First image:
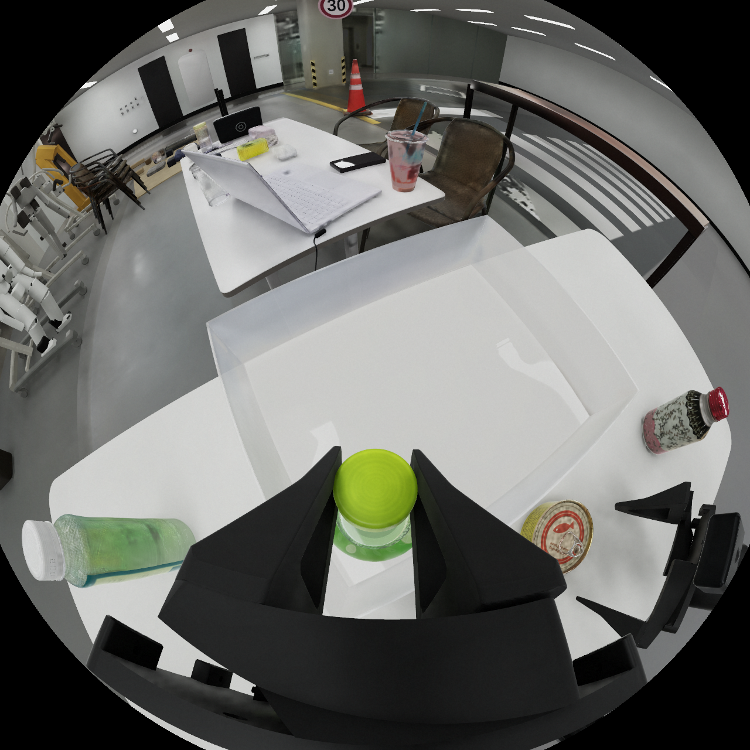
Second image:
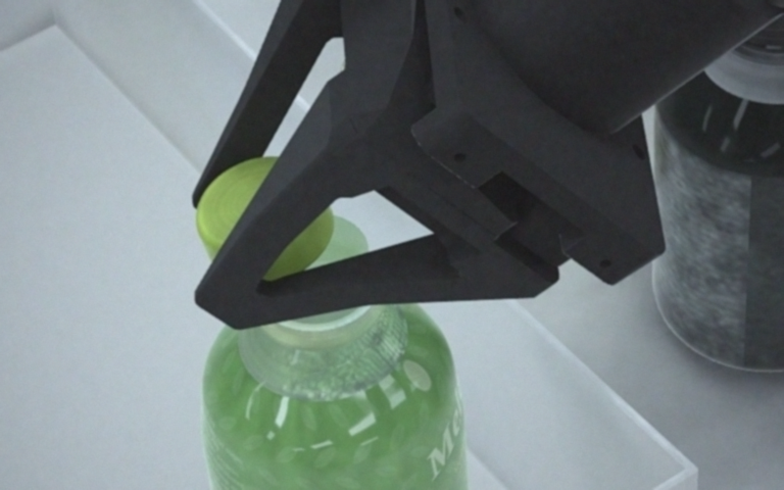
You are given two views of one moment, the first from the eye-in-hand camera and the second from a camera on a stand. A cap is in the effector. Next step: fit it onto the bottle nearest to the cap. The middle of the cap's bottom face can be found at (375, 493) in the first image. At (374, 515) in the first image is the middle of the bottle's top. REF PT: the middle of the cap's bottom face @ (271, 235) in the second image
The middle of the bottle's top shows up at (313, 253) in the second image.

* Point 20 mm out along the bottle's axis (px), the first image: (374, 520)
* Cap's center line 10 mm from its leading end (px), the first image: (375, 487)
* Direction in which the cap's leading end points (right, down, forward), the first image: [-0.01, 0.59, 0.81]
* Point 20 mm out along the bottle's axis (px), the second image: (306, 192)
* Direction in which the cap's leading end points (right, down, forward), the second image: [0.27, 0.65, 0.71]
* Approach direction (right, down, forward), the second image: [0.06, 0.68, 0.73]
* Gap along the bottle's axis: 7.1 mm
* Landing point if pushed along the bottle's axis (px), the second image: (274, 256)
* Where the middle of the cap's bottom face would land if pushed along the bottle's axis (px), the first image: (375, 493)
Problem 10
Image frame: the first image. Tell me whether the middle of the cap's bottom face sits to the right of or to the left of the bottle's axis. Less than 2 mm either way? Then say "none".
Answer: none
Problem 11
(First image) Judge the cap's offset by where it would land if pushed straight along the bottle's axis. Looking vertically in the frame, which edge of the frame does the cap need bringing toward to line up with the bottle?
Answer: The bottom edge
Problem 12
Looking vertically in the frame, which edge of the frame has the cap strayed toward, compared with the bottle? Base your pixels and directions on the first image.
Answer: The top edge
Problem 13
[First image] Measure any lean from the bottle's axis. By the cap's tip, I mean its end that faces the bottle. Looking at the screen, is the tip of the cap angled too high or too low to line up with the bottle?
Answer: Too low
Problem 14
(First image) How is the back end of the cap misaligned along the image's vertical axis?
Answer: Tilted up
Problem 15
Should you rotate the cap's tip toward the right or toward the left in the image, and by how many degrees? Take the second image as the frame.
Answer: Toward the left, 12.6°
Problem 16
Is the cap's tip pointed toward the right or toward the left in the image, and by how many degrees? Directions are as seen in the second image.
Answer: Toward the right, 12.6°
